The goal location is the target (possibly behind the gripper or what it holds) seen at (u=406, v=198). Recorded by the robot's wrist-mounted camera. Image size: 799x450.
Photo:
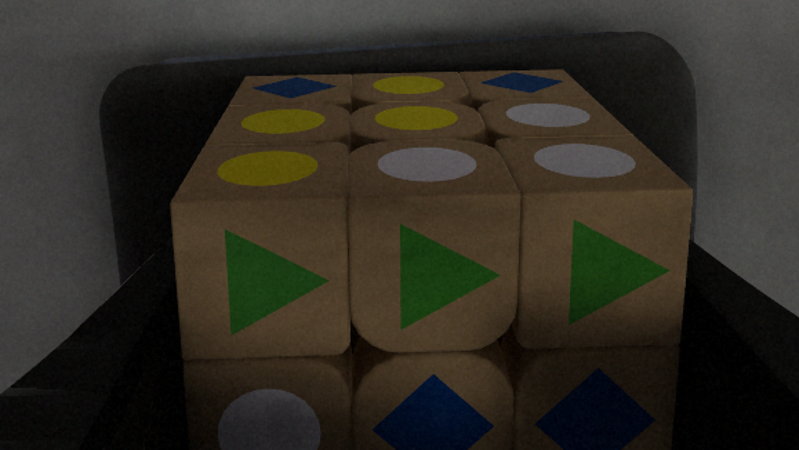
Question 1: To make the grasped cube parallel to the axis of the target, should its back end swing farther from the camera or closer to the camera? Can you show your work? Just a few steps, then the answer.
If it were straight, the grasped cube would be seen about 20° from end-on
It's seen about 25° from end-on
Its back end leans 25 - 20 = 5° farther from the camera, so its leading end points closer to the camera
So: Closer
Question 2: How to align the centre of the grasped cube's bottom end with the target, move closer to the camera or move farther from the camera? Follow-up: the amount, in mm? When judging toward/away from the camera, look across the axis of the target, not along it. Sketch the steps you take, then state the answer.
Leading end at (406, 221), target at (406, 198)
Gap along the axis ≈ 5.6 mm
Pushed straight on, it lands at (404, 211)
Its miss has a component of 12.2 px farther from the camera
Scale that way ≈ 5.1 px/mm
Offset = 12.2 / 5.1 = 2.4 mm
So: 2.4 mm closer
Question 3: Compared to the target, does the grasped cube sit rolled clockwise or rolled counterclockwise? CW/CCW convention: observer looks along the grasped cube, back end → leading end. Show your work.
Across its leading end, its midline runs from (252, 225) to (557, 217)
Matched to the target, that would run from (253, 232) to (557, 209)
So it's rolled about 3° clockwise
So: Clockwise
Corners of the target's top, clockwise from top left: (98, 85), (694, 44), (696, 304), (130, 346)
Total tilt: 5°
